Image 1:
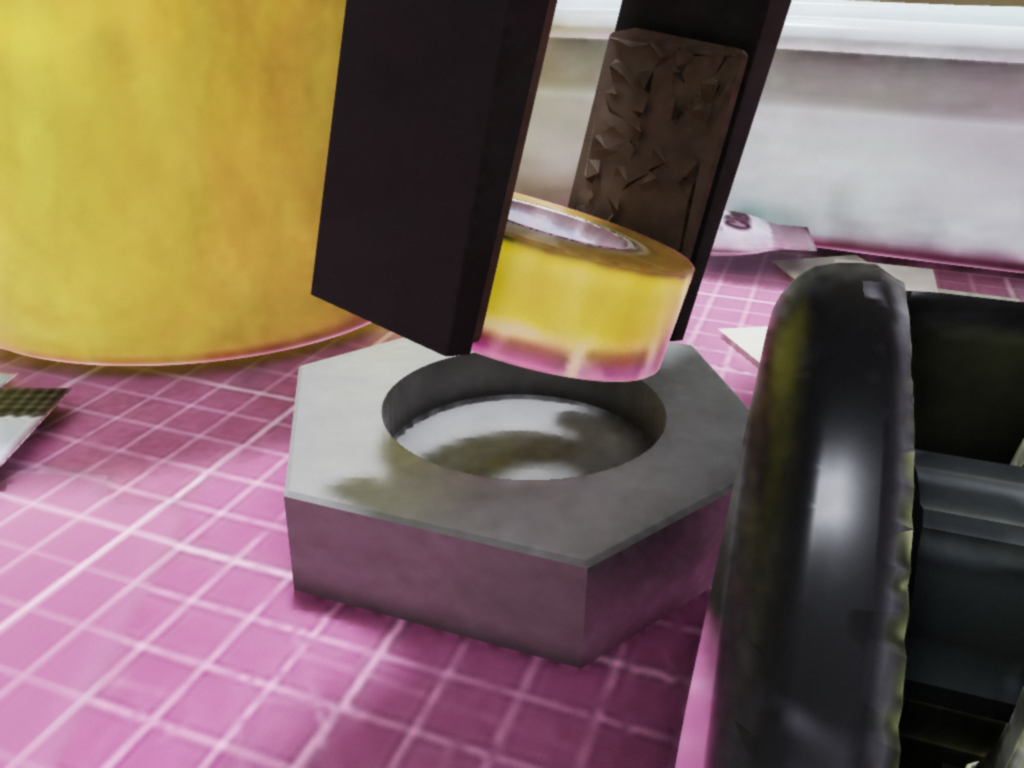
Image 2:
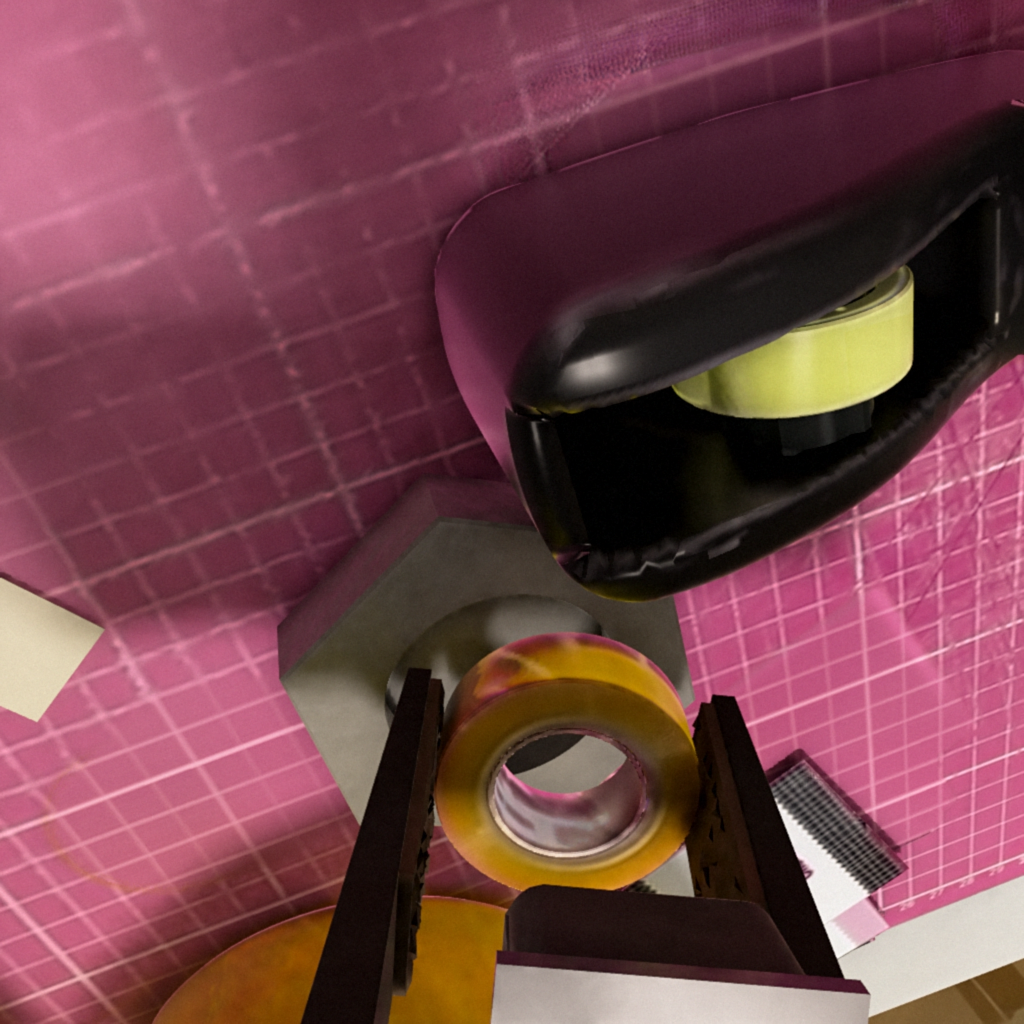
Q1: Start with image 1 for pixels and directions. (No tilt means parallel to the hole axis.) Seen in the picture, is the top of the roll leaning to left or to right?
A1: right
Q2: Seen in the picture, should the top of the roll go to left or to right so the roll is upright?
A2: left
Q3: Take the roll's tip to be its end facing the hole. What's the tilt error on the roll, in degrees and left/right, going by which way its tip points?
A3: 14.9° left
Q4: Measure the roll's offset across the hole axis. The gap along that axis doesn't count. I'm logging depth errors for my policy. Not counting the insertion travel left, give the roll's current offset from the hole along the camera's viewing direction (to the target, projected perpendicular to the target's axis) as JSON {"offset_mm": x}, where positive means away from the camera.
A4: {"offset_mm": -8}
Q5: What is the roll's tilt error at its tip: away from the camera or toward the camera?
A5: The tip is off by 6.7° toward the camera.
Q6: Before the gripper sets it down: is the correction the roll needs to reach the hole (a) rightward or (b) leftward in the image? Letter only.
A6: a
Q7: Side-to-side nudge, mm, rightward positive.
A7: 1 mm
